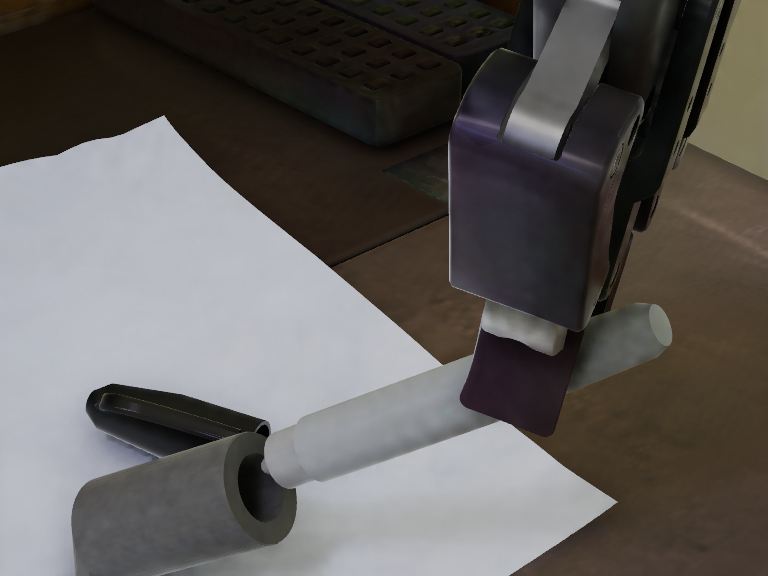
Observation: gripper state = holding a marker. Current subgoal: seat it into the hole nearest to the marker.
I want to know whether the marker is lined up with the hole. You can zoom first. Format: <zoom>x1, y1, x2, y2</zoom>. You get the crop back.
<zoom>170, 266, 480, 576</zoom>
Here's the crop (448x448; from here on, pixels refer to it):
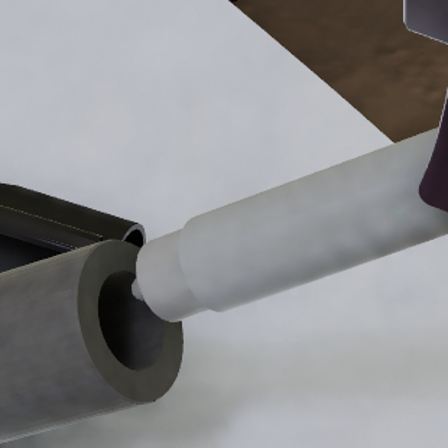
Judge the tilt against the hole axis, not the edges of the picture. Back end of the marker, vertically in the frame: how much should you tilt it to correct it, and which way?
2.3°, down
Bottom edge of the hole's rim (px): [145, 370]
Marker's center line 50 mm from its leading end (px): [380, 204]
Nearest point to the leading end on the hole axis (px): [138, 318]
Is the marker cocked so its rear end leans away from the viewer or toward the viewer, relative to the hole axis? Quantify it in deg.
Toward, 0.7°
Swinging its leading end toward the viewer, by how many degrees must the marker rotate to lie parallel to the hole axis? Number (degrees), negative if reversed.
0.7
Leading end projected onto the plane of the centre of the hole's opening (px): [127, 293]
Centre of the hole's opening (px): [131, 320]
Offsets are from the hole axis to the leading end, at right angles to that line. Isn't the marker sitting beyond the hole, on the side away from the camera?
Yes
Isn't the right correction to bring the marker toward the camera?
Yes
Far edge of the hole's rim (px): [161, 311]
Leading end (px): [134, 291]
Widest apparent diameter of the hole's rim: 103 px
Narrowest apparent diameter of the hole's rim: 62 px
